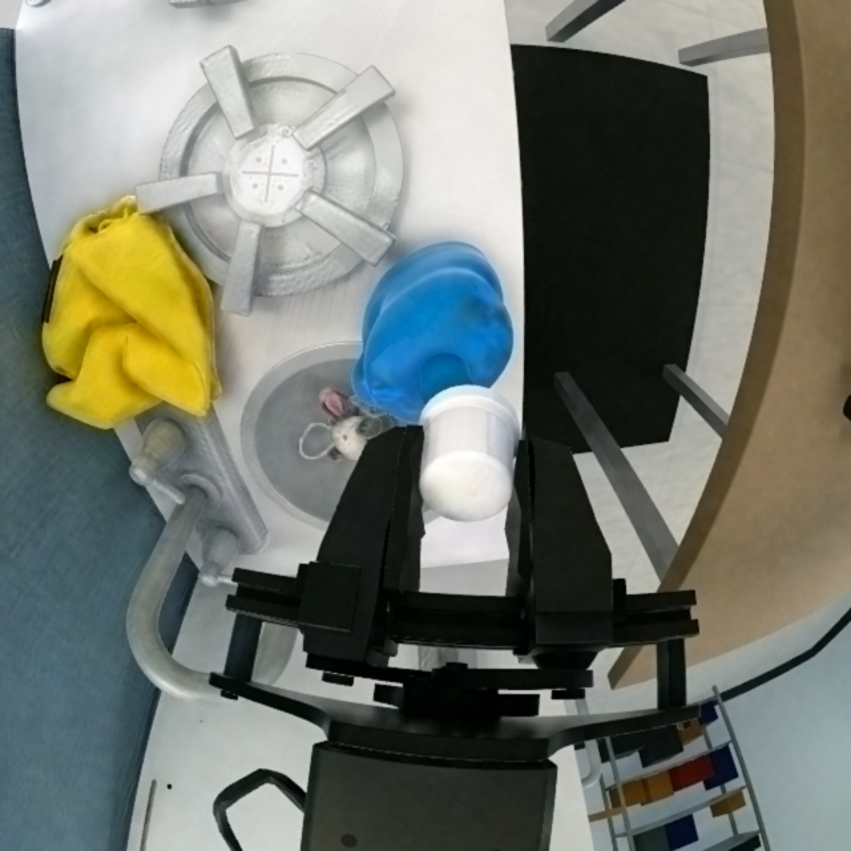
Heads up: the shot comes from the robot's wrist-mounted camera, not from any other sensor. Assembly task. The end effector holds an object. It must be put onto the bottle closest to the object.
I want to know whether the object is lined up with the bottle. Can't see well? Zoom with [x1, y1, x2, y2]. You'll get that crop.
[400, 330, 580, 510]
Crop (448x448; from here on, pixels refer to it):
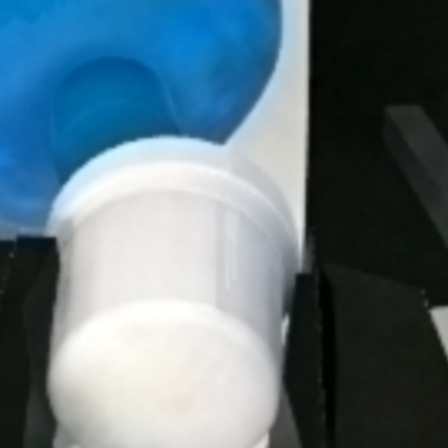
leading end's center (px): [171, 244]
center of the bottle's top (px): [120, 159]
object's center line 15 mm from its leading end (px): [167, 337]
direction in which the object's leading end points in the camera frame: [0.11, -0.55, 0.83]
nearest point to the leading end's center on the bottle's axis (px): [136, 251]

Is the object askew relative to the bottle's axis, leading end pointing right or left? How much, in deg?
8.5° right
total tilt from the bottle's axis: 8.7°
